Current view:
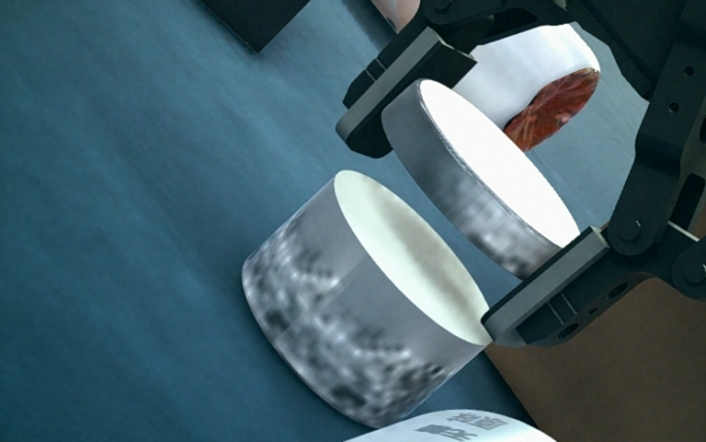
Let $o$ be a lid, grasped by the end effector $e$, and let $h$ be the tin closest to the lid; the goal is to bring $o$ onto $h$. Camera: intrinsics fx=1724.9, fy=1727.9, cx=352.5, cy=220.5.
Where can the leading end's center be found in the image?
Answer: [467, 196]
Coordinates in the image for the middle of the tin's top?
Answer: [415, 255]
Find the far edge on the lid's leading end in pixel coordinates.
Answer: [487, 178]
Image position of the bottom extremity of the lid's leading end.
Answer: [550, 284]
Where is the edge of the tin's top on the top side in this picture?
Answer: [338, 171]
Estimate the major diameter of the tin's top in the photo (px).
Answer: 230 px
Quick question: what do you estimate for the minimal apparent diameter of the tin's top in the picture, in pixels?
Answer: 66 px
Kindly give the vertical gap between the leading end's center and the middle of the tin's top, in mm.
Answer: 19 mm
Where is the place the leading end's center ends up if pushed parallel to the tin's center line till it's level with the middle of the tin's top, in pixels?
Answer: [413, 245]
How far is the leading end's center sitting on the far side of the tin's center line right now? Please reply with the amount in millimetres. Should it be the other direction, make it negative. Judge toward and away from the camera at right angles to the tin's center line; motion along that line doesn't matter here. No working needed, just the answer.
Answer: 5
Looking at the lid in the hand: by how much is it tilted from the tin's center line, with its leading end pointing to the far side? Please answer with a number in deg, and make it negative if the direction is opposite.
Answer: -0.5
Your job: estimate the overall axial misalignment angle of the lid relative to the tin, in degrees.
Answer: 1.0°
